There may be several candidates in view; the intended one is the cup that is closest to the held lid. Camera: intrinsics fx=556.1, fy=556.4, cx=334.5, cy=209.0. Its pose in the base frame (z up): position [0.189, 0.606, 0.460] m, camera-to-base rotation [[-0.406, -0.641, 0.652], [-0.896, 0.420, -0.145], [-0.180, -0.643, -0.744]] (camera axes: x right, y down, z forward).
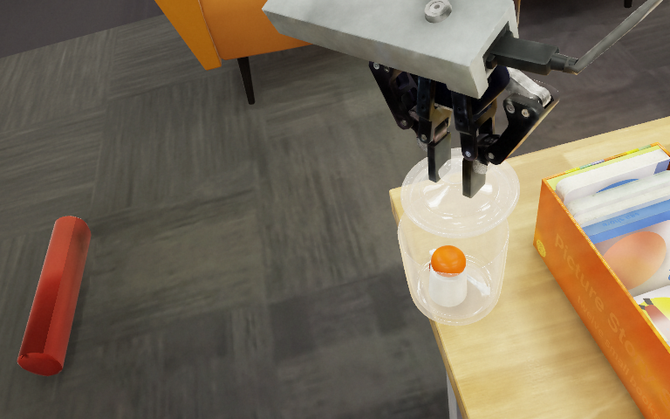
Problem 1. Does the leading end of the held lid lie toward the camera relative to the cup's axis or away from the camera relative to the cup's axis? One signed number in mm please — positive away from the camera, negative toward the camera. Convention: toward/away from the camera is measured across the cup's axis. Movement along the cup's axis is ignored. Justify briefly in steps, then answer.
Leading end at (459, 197), cup at (452, 229)
Gap along the axis ≈ 15.8 mm
Pushed straight in, it lands at (459, 210)
Its miss has a component of 18.6 px away from the camera
Scale that way ≈ 0.94 px/mm
Offset = 18.6 / 0.94 = 19.8 mm
=> +19.8
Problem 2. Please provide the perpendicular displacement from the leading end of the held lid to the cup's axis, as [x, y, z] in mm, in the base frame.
[-13.6, 15.8, 0.0]
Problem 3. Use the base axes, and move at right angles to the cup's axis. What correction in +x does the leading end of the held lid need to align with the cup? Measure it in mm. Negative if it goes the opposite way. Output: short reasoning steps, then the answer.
Move right ≈ -6.5 mm, along [-0.52, -0.86, 0.00]
Move away from the camera ≈ -19.8 mm, along [0.86, -0.52, 0.00]
x: -6.5 × -0.52 + -19.8 × 0.86 = -13.6 mm
=> -13.6
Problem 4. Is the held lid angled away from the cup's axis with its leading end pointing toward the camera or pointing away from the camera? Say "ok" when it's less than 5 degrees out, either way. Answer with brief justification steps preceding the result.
If it were straight, the held lid would be seen about 41° from end-on
It's seen about 40° from end-on
Its top leans 41 - 40 = 1° toward the camera, so its leading end points away from the camera
=> ok
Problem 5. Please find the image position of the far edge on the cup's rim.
(451, 189)
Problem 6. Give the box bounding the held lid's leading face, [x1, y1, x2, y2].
[408, 160, 513, 239]
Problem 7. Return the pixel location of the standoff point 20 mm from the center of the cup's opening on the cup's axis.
(451, 213)
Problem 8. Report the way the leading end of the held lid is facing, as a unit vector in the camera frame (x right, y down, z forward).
[0.24, 0.63, 0.74]
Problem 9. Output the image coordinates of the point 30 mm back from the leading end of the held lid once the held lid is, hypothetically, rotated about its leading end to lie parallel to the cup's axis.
(458, 172)
